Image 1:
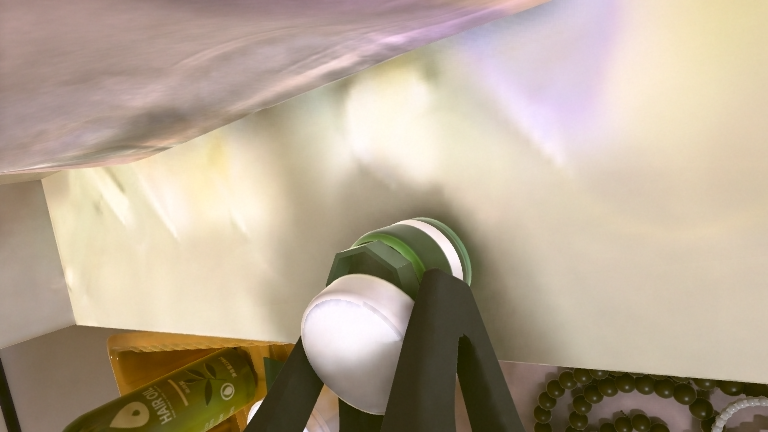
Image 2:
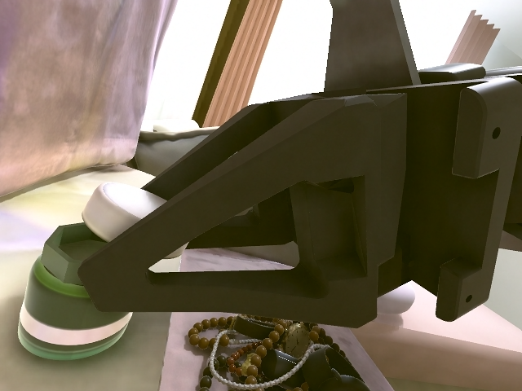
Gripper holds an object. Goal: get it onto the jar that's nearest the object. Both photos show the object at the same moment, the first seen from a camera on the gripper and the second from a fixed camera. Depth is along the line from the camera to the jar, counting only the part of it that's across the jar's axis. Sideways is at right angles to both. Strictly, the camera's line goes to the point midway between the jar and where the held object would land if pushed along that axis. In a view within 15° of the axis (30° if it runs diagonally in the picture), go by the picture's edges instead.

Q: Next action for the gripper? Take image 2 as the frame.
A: Swing the object's tail end 10° left and 2° to the near side, pivoting on its leading end. Shift the object 8.4 mm left and 3.5 mm to the near side. Then slide it straight on.
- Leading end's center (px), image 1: (376, 334)
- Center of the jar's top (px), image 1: (365, 297)
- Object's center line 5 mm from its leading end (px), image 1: (365, 345)
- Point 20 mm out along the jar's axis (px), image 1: (306, 326)
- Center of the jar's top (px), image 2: (102, 241)
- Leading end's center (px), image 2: (137, 231)
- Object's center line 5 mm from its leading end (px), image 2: (144, 217)
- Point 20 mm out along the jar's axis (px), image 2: (120, 180)
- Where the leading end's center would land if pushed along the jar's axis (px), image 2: (134, 241)
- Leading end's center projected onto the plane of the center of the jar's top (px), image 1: (386, 328)
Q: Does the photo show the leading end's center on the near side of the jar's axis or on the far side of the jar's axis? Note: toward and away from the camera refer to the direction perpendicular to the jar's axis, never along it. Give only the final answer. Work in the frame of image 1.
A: Near side
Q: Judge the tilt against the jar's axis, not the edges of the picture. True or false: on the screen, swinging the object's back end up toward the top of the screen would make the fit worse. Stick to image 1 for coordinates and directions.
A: False
